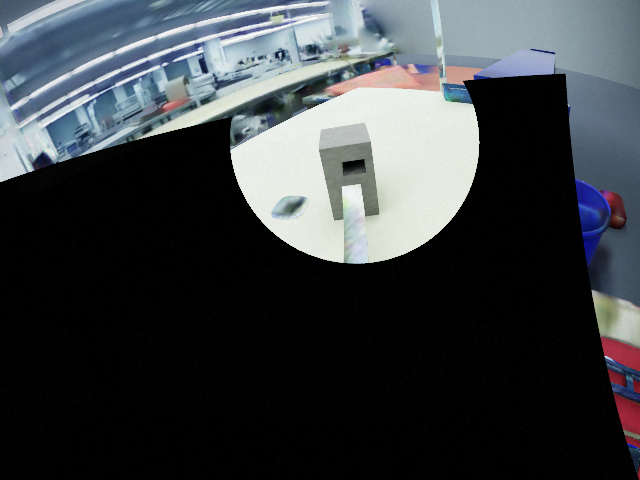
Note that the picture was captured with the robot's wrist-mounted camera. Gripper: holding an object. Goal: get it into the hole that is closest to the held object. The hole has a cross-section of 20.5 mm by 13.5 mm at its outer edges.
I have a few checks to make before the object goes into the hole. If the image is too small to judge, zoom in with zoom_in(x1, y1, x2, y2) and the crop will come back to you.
zoom_in(300, 120, 400, 220)
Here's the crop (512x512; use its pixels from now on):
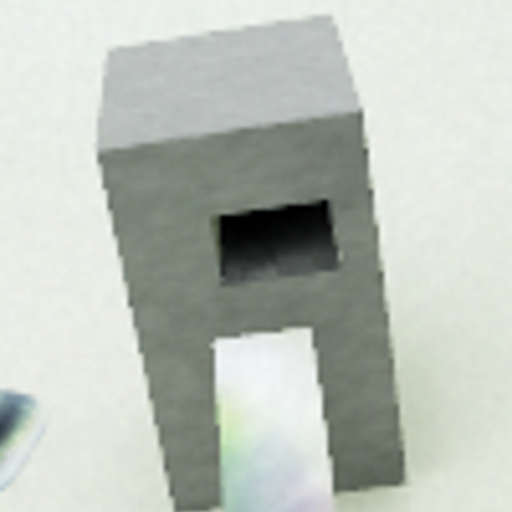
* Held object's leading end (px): (264, 354)
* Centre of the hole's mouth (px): (276, 243)
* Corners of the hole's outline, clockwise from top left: (210, 217), (331, 199), (341, 269), (223, 286)
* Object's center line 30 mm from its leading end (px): (277, 476)
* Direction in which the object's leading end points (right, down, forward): [0.02, -0.70, 0.71]
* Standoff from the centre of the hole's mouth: 27.9 mm
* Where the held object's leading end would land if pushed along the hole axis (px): (256, 275)
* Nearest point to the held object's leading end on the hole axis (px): (286, 320)

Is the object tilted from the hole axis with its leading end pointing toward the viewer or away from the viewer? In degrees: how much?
Toward, 5.5°

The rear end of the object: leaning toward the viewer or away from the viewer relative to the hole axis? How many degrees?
Away, 5.5°

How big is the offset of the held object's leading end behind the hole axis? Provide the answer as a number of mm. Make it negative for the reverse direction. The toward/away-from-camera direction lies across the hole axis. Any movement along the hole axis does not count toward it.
5.6
